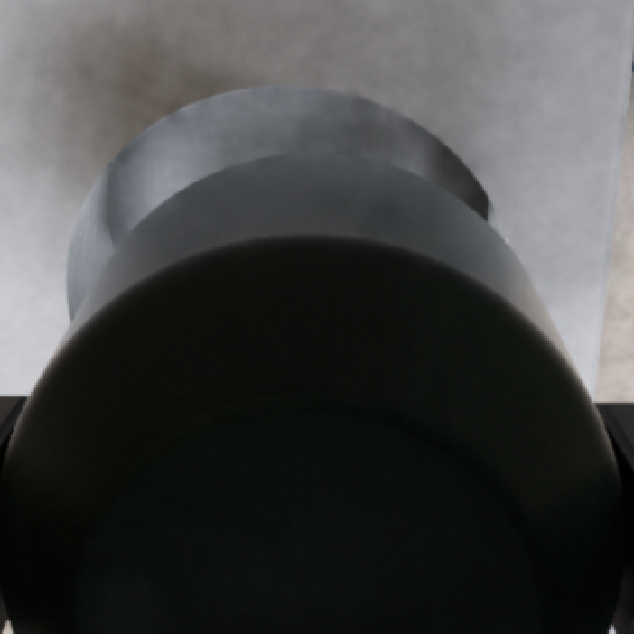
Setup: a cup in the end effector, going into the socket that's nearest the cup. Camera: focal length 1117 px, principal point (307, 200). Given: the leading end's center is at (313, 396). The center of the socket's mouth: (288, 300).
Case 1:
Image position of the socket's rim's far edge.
(276, 483)
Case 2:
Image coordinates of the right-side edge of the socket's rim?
(511, 316)
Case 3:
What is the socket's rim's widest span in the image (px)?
447 px
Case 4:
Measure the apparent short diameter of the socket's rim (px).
396 px
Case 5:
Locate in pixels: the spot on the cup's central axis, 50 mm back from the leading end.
(309, 550)
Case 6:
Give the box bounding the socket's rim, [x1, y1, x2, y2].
[67, 85, 513, 484]
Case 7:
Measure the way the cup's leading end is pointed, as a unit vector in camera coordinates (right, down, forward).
[0.01, -0.17, 0.99]
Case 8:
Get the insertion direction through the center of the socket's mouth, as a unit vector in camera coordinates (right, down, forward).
[0.03, -0.39, 0.92]
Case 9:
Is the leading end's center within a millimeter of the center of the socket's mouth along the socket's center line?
no
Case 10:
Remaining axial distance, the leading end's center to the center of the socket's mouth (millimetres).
24 mm
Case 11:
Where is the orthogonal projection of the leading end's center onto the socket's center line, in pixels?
(281, 372)
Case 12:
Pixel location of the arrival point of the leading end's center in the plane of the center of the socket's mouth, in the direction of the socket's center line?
(316, 321)
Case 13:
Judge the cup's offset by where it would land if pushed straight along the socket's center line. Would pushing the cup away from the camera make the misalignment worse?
Yes
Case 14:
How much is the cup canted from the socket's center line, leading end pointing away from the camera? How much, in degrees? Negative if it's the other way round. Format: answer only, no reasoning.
12.9
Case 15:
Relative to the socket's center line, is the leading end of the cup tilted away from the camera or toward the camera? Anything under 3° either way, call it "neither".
away
